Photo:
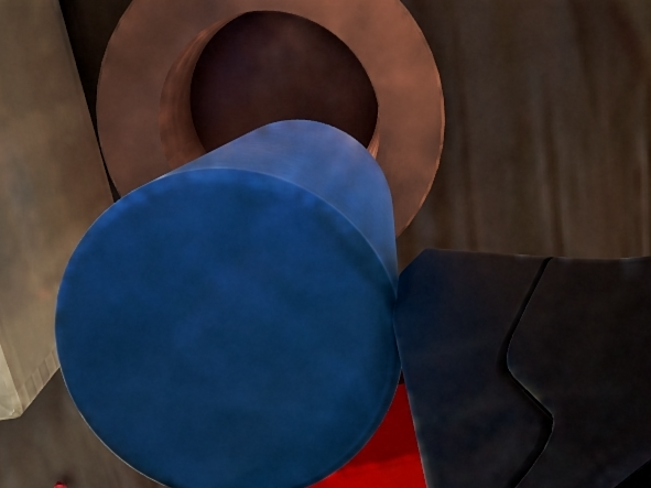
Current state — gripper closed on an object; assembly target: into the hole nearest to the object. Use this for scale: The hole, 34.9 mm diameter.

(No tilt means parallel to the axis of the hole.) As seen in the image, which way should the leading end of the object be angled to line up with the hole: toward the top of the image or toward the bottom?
top
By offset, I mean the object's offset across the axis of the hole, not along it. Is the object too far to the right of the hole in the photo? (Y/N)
Y
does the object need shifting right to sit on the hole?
no
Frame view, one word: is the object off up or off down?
down
